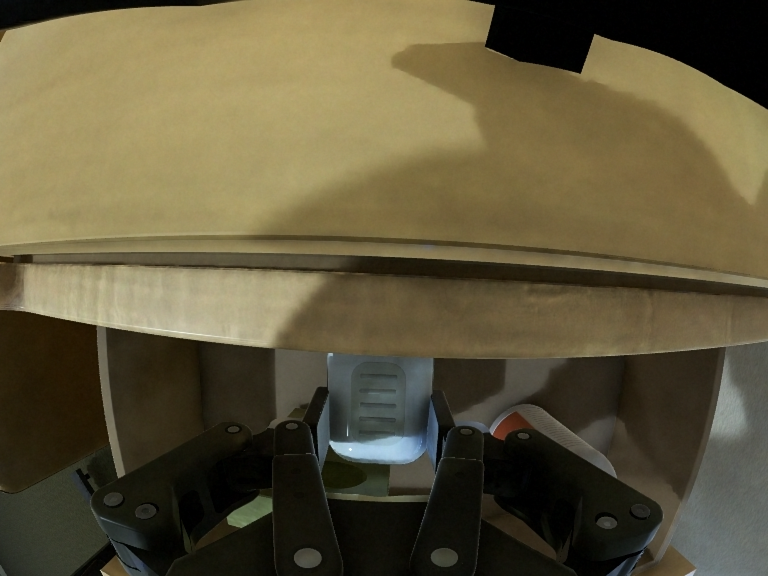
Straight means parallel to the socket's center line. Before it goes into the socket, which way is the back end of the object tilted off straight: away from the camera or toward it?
The back end is tilted 4.1° away from the camera.

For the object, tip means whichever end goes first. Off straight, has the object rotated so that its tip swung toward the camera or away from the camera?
Toward the camera

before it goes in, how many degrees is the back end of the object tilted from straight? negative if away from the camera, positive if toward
-4.1°

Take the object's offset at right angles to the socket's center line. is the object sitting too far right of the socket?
yes

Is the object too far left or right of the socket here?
right

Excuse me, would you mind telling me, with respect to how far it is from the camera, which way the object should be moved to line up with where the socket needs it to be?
Nearer the camera
